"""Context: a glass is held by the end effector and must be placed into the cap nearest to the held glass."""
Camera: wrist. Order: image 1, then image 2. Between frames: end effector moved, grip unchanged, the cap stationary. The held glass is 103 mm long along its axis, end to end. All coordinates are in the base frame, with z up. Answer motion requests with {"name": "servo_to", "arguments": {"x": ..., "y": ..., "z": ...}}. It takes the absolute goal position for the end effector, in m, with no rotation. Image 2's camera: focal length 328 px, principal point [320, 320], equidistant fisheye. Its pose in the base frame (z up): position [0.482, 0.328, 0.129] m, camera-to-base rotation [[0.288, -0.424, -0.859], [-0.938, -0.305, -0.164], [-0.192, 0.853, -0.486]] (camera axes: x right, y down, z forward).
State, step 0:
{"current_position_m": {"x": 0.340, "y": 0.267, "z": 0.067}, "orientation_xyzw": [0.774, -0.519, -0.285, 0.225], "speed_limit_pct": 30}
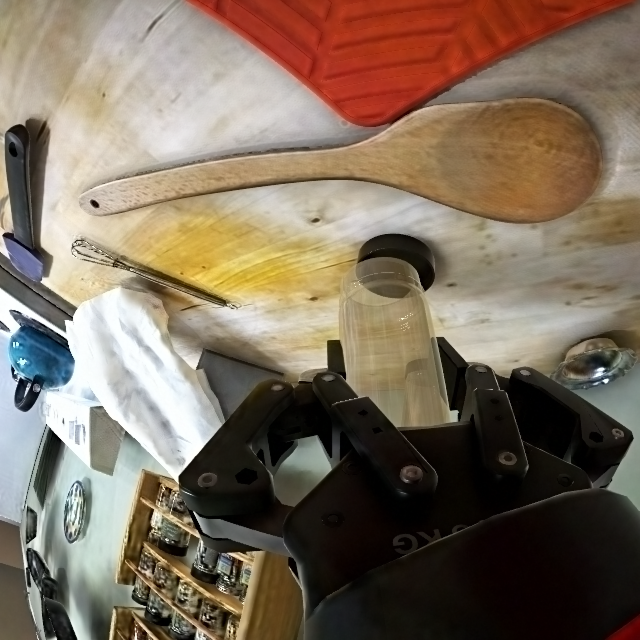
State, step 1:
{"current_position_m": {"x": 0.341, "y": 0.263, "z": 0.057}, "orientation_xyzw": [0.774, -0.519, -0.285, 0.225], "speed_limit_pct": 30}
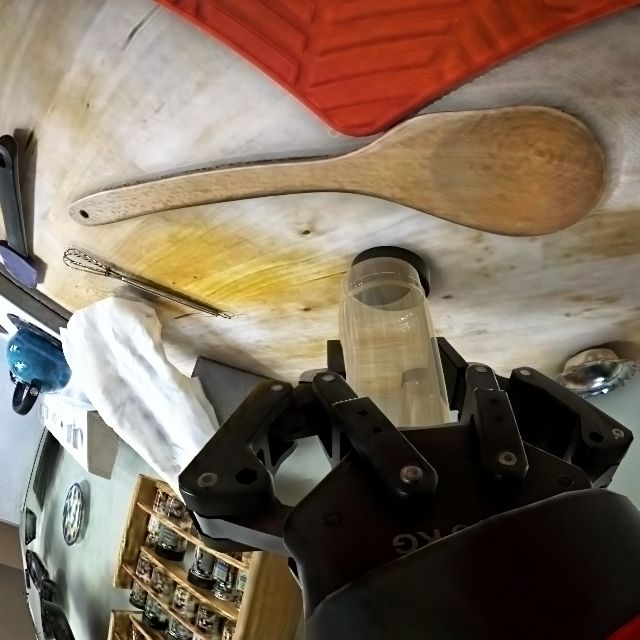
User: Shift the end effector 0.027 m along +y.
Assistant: {"name": "servo_to", "arguments": {"x": 0.341, "y": 0.290, "z": 0.057}}
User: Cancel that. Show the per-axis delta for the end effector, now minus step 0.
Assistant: {"x": 0.001, "y": -0.004, "z": -0.010}
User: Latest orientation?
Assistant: [0.774, -0.519, -0.285, 0.225]
